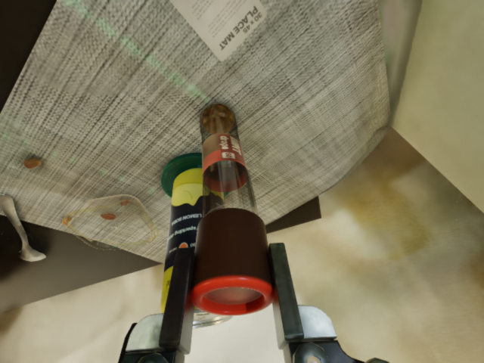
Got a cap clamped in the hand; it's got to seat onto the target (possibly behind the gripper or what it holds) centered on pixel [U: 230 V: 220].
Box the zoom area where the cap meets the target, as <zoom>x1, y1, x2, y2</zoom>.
<zoom>150, 170, 310, 330</zoom>
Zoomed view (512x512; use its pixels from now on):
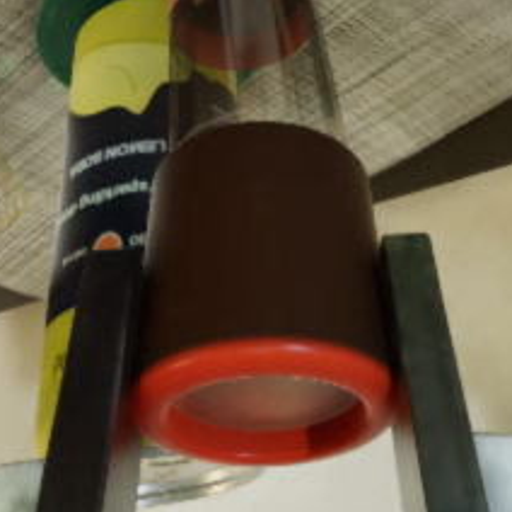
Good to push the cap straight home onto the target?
Not yet. Swing the cap's back end 6° right and 7° farther from the camera, pivoting on its leading end. Then push it straight on.
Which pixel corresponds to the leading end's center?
(261, 193)
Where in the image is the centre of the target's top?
(259, 160)
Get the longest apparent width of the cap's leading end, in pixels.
216
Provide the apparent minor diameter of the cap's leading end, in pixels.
134
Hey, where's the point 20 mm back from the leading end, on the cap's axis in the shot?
(261, 300)
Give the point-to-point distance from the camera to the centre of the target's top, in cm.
12.9 cm
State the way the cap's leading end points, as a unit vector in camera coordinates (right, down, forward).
[-0.03, -0.65, 0.76]
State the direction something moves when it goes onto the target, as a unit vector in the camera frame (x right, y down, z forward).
[-0.13, -0.73, 0.67]
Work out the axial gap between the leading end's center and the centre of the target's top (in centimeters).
0.71
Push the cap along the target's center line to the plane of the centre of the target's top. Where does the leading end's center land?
(257, 159)
